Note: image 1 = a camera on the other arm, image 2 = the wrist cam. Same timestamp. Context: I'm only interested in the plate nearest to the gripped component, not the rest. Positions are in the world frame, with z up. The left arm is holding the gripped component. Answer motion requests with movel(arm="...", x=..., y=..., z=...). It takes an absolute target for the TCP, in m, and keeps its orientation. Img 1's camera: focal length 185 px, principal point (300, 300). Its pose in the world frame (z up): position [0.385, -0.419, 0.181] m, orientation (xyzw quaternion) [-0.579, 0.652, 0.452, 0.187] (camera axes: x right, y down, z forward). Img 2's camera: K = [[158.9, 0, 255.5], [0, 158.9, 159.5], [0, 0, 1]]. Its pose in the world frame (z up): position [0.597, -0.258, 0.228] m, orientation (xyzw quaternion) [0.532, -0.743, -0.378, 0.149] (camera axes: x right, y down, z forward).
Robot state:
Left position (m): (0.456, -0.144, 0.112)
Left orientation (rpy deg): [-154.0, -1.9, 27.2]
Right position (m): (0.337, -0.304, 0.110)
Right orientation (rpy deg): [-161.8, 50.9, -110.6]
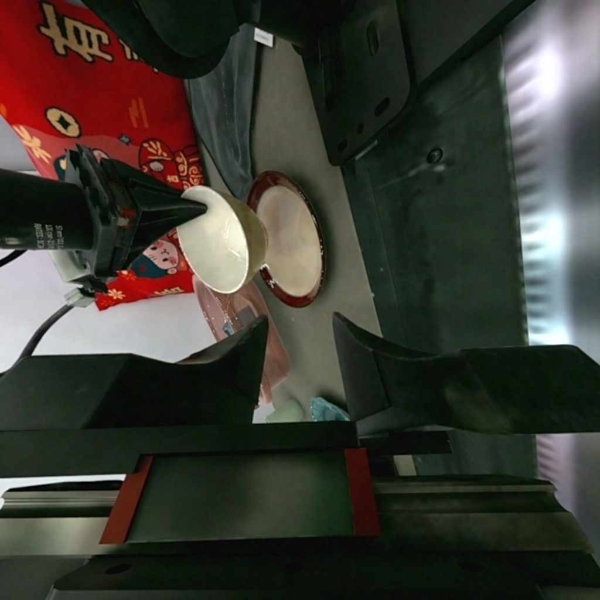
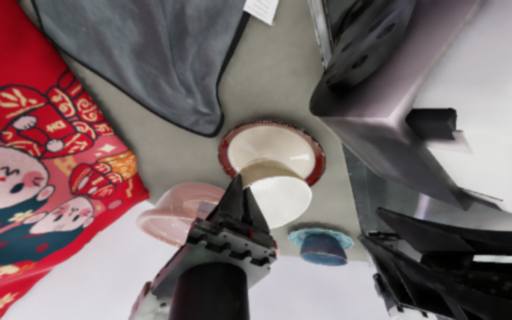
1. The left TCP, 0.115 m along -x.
movel(arm="left", x=0.341, y=-0.144, z=0.112)
